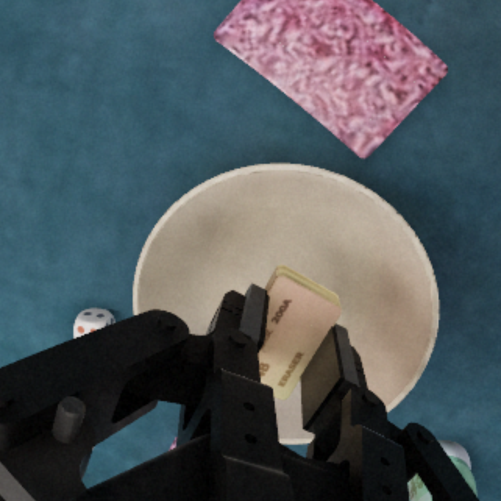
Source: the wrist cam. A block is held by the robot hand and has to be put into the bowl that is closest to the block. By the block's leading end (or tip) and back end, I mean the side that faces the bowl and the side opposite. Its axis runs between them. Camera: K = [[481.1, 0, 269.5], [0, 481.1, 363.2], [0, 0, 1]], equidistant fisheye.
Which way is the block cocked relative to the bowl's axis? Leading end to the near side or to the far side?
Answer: Far side

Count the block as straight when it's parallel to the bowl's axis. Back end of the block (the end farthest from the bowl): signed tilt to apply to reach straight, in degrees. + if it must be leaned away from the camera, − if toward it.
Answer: 3°

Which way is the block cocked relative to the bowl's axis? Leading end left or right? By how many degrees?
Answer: Left, 6°
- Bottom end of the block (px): (282, 326)
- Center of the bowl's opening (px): (281, 323)
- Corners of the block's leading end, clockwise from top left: (278, 261), (342, 293), (285, 385), (226, 358)
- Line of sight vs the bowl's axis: 26°
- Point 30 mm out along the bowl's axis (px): (272, 364)
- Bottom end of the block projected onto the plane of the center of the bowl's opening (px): (283, 323)
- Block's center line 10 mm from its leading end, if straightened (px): (279, 339)
